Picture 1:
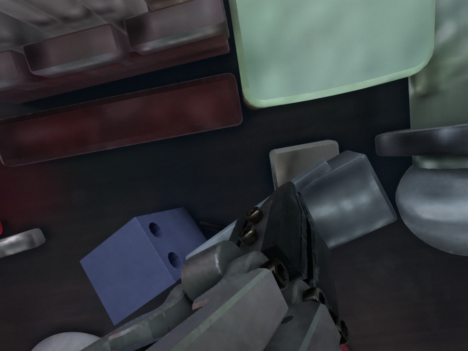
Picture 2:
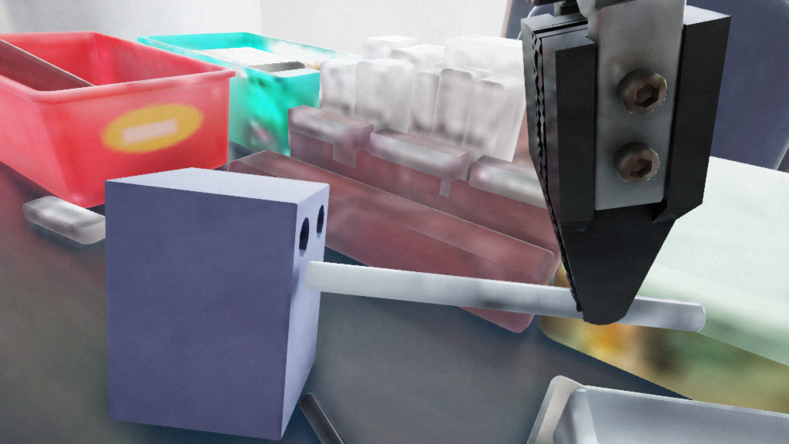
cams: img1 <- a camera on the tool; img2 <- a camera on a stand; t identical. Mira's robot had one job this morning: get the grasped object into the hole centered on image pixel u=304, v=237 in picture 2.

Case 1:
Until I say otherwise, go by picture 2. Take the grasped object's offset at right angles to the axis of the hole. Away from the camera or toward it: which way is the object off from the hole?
toward
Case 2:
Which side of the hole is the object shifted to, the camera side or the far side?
The camera side, 2.4 mm.
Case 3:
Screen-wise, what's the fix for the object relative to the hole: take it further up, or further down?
Take it further up on the screen.
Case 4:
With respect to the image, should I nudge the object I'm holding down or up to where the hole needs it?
up
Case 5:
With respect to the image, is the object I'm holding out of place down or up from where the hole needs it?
down
